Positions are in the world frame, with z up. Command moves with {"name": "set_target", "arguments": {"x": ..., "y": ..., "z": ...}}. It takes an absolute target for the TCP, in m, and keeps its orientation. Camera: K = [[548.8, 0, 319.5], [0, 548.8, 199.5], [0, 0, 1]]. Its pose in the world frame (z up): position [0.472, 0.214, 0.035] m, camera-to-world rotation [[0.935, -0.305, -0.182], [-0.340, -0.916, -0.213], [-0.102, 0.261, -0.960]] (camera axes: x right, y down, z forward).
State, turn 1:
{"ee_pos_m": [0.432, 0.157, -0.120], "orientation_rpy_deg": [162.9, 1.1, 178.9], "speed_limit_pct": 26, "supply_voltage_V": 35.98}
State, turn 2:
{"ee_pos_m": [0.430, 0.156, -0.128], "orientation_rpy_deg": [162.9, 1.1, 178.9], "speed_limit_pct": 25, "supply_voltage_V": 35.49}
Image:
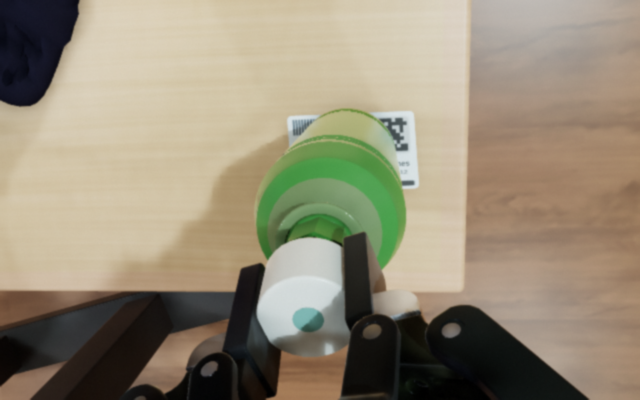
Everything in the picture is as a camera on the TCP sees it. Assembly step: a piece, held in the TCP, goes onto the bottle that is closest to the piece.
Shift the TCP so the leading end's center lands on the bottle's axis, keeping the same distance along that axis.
{"name": "set_target", "arguments": {"x": 0.430, "y": 0.156, "z": -0.128}}
